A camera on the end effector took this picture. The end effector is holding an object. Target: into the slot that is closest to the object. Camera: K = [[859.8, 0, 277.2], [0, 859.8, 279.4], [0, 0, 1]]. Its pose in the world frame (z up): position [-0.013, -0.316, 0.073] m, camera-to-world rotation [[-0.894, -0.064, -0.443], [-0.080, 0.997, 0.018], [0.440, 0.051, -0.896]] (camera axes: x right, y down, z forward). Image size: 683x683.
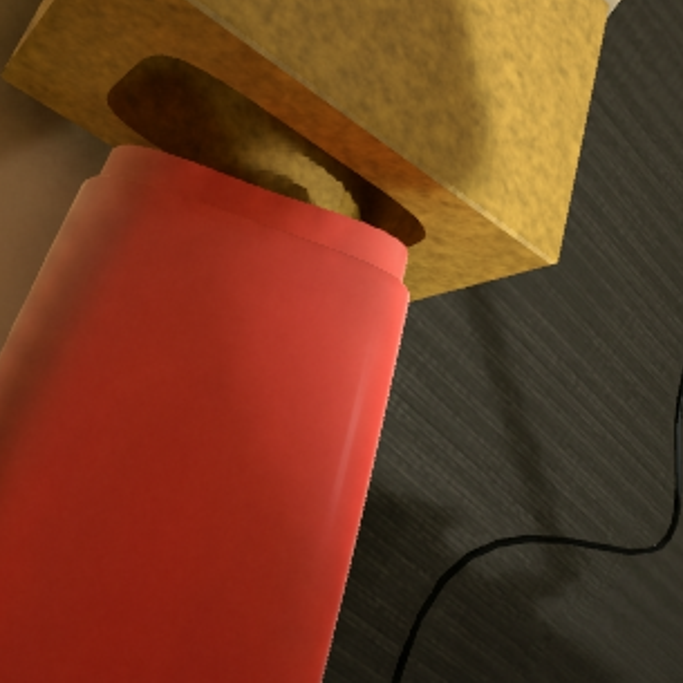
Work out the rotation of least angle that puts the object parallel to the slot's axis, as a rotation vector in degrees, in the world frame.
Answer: [-8, 3, 2]
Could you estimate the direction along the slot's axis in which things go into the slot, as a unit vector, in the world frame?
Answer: [-0.40, -0.88, -0.28]
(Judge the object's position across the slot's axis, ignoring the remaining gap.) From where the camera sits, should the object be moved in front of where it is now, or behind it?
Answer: in front
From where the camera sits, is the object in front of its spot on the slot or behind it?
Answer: behind
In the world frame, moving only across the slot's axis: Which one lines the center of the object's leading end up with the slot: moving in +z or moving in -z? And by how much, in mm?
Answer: 1.7 mm +z
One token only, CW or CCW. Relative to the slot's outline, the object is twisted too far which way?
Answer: CCW
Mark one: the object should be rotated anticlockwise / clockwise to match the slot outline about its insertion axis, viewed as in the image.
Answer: clockwise
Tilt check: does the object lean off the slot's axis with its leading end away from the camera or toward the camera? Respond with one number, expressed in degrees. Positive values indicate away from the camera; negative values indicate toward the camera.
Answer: 8.6
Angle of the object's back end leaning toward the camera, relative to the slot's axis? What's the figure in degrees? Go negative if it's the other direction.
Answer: 8.6
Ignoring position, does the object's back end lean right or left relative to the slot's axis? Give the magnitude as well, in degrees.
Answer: 1.0° right
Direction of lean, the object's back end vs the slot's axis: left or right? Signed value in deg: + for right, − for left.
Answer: 1.0
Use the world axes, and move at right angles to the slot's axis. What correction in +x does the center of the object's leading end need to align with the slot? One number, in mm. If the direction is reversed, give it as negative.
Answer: 1.0
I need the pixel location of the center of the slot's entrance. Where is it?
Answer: x=269, y=170
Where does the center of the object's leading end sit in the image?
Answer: x=252, y=225
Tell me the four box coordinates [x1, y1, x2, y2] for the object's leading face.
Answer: [106, 146, 407, 297]
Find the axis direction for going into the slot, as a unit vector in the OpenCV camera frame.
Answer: [0.30, -0.86, 0.41]
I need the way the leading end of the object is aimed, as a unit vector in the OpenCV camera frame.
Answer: [0.25, -0.80, 0.54]
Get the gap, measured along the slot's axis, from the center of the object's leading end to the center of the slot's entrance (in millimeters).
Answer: 7.7
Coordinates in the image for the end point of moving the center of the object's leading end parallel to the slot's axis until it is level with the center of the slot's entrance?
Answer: x=270, y=179
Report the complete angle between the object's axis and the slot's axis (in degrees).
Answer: 8.7
